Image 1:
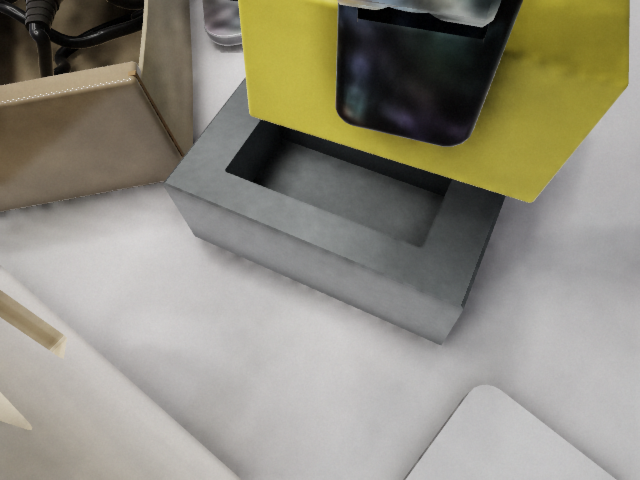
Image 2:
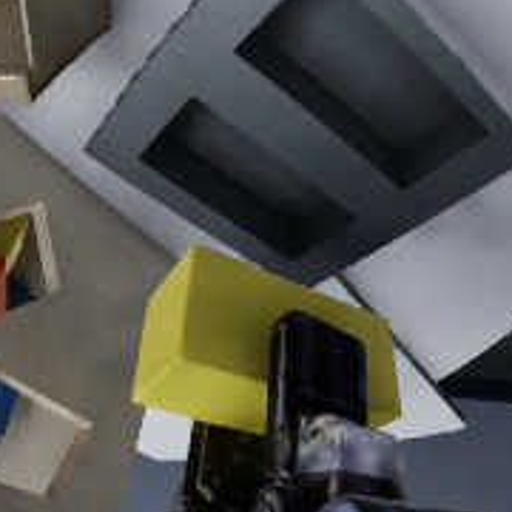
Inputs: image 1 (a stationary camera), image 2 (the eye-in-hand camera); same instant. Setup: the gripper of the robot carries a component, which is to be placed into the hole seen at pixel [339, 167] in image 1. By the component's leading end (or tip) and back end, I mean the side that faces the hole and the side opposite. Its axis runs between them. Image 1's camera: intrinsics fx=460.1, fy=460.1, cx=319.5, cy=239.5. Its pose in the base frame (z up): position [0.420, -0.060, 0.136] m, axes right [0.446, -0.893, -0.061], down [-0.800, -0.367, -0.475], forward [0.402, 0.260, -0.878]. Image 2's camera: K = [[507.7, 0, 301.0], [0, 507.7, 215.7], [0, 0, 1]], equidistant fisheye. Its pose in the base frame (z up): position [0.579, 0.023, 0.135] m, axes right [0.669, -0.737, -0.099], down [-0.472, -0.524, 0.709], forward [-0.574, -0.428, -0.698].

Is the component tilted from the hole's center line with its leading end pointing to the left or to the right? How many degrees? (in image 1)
7 deg left
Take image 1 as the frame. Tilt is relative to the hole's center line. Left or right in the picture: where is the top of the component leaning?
Right
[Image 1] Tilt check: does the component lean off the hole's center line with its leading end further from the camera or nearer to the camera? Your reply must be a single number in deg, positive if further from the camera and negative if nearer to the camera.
-2
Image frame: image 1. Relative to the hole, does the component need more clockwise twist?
Yes.
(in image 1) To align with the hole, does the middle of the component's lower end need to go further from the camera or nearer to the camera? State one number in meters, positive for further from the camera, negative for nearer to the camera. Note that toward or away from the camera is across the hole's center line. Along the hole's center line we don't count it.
0.0088
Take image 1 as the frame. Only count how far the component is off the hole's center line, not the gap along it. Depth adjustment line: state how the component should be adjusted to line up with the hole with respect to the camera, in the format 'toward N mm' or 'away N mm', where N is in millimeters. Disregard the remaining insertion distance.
away 8.8 mm
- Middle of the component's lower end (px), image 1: [402, 111]
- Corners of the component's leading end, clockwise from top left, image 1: [297, 35], [546, 106], [531, 205], [248, 117]
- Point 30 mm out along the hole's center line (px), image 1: [336, 85]
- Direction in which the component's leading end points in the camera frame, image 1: [-0.06, 0.49, 0.87]
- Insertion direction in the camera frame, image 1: [0.06, 0.47, 0.88]
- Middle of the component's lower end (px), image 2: [271, 310]
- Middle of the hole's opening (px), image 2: [248, 189]
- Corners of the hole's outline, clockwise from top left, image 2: [192, 94], [358, 219], [292, 261], [137, 158]
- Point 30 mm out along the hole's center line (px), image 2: [227, 272]
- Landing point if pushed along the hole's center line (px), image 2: [285, 224]
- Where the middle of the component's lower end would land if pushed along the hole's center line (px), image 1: [391, 194]
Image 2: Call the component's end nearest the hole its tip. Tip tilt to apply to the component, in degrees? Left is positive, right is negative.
-7°
